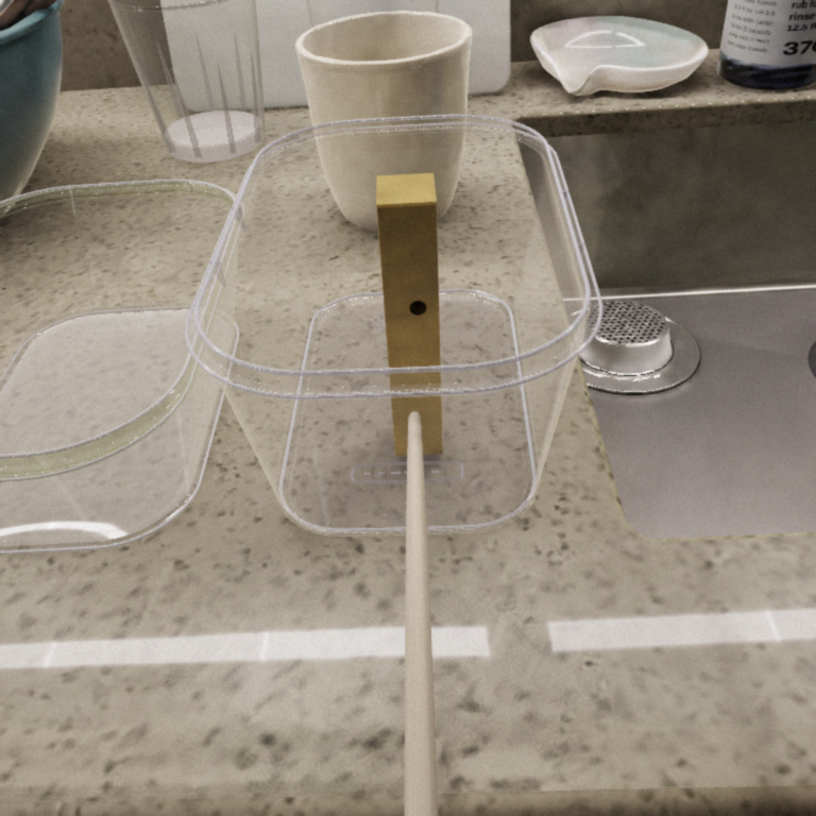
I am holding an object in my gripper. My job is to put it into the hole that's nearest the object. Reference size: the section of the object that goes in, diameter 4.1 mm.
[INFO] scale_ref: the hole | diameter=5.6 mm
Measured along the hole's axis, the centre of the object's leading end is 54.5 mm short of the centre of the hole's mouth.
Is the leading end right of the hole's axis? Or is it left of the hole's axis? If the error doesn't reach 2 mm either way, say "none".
left

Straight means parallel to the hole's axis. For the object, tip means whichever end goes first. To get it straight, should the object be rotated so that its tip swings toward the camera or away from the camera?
Away from the camera

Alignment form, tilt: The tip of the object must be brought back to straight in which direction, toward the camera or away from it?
The tip must be brought back 3.1° away from the camera.

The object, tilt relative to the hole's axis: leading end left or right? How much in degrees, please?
right, 1.1 deg

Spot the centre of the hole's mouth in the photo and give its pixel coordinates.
[418, 308]

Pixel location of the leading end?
[414, 413]

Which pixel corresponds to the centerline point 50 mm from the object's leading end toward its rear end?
[416, 559]

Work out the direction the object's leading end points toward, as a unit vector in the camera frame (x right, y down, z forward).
[-0.01, -0.67, 0.74]

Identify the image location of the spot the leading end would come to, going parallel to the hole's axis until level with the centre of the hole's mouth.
[409, 308]

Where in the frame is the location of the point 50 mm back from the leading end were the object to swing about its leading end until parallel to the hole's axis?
[420, 551]

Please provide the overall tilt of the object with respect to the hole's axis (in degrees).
3.3 deg
